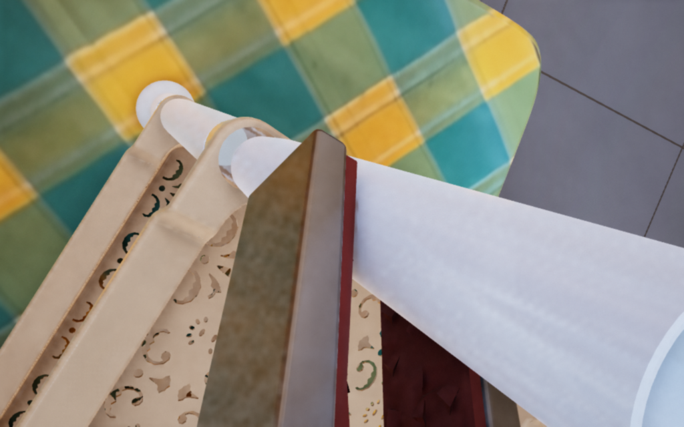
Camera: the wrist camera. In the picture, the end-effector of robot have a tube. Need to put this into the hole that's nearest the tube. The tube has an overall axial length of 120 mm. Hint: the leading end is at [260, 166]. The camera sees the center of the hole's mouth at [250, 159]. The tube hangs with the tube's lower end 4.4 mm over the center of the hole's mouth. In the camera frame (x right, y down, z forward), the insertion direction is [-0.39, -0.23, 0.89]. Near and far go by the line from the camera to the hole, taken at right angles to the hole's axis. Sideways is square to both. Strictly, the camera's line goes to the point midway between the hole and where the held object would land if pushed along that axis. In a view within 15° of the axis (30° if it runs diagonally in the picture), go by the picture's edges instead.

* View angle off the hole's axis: 17 degrees
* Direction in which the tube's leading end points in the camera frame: [-0.39, -0.20, 0.90]
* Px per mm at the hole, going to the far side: 3.8
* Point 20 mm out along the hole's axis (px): [272, 172]
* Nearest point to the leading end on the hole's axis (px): [255, 162]
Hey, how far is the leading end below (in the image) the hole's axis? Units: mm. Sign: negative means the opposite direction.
0.3
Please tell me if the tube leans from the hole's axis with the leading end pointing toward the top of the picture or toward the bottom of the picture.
Down
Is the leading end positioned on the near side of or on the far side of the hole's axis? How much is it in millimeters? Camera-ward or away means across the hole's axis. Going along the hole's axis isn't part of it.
1.9 mm to the far side
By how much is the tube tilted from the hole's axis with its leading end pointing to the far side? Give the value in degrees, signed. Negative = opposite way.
1
